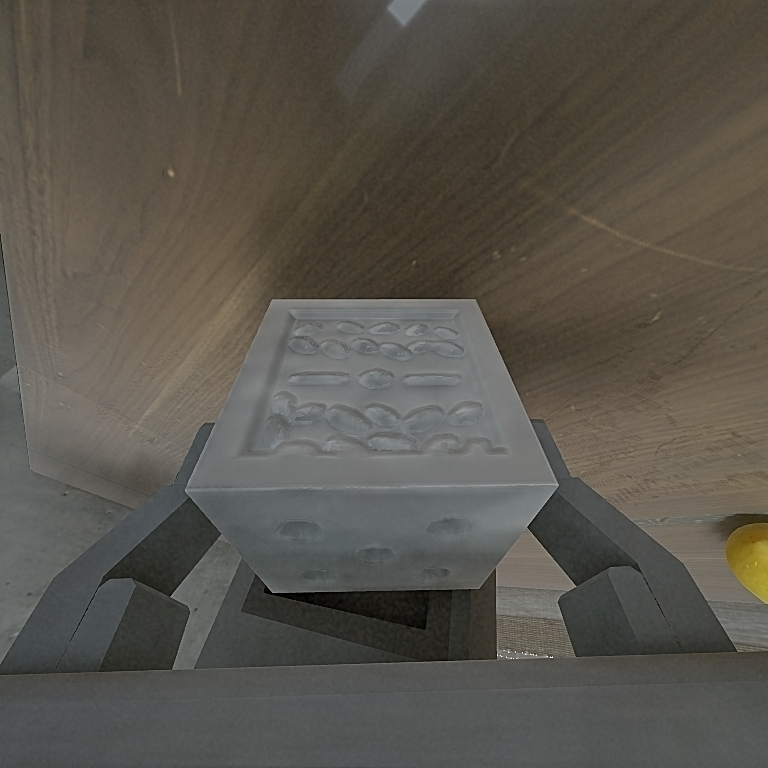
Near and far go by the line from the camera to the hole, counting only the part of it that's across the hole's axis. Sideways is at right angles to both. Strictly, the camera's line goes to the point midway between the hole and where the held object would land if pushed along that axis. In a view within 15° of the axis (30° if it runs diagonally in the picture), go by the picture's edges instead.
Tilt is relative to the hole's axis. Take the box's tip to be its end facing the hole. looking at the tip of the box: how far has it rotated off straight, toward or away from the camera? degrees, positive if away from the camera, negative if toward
+15.5°

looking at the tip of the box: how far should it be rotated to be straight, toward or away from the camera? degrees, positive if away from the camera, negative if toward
-15.5°

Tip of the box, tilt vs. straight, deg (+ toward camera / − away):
-15.5°

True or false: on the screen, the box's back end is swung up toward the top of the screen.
True

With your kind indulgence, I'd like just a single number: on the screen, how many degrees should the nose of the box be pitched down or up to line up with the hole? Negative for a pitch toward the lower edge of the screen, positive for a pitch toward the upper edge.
+17.5°

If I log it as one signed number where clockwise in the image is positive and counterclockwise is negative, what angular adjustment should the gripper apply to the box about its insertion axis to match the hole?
14.1°

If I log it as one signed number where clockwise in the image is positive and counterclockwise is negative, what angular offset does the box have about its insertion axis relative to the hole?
-14.1°

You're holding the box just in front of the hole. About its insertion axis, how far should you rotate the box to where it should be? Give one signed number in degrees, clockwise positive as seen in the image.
+14.1°

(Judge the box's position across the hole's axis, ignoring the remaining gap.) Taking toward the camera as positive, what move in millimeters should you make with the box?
-11 mm

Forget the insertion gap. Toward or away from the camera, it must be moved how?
Away from the camera

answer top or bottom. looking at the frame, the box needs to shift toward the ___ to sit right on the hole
bottom

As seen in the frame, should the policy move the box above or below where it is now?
Below

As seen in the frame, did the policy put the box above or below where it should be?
Above
